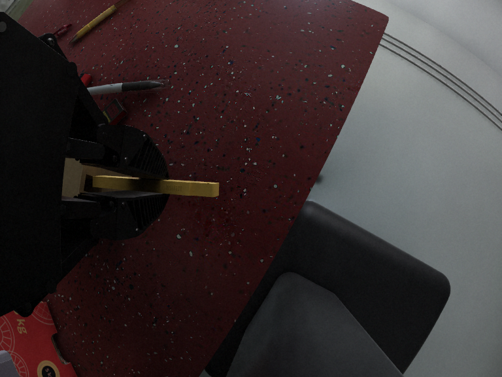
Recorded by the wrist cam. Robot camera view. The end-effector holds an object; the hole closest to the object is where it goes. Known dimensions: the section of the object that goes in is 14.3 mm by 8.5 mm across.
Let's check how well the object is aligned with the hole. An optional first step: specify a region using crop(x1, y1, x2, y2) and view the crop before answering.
crop(60, 120, 160, 220)
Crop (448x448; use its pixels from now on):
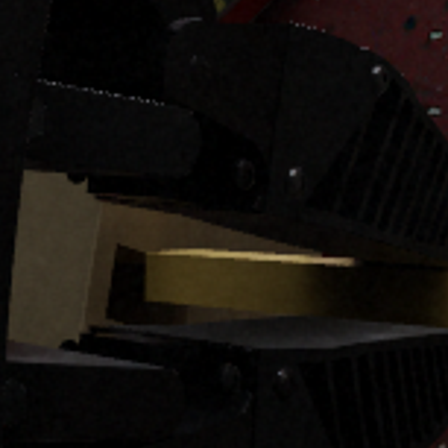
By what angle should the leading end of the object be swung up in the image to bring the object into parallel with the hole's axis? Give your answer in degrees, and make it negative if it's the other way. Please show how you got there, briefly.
Leading end at [169, 274]
50 mm back along its center line: [391, 291]
If it were straight, that would be at [398, 286]
The difference has a component of 5.2 px down in the image
At about 6.25 px/mm, that's 5.2 / 6.25 = 0.8 mm
Its tail end leans asin(0.8 / 50) = 1° that way, so its leading end points up in the image
Answer: -1
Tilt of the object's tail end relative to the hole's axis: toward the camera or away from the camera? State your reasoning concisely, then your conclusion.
If it were straight, the object would be seen about 49° from end-on
It's seen about 46° from end-on
Its tail end leans 49 - 46 = 3° toward the camera, so its leading end points away from the camera
Answer: Toward
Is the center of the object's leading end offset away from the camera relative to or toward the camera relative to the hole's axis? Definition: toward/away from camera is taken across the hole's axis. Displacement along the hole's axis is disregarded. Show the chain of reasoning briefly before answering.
Leading end at [169, 274], hole at [144, 290]
Gap along the axis ≈ 2.8 mm
Pushed straight in, it lands at [158, 273]
Its miss has a component of 12.7 px away from the camera
Scale that way ≈ 3.53 px/mm
Offset = 12.7 / 3.53 = 3.6 mm
Answer: Away
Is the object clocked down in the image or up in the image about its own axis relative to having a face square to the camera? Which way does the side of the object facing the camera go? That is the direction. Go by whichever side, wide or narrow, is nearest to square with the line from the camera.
Down
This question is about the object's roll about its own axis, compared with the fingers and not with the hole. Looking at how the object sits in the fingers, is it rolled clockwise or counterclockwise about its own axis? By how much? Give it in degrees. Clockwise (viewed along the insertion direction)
Counterclockwise, 6°
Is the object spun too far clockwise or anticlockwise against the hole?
anticlockwise
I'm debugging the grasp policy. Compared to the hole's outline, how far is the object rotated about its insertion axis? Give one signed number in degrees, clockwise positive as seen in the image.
-14°
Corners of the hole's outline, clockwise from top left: [116, 243], [182, 265], [172, 335], [105, 319]
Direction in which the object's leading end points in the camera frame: [-0.98, -0.07, 0.17]
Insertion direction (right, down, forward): [-0.99, -0.05, 0.13]
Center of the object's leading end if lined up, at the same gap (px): [155, 291]
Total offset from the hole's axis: 4.9 mm
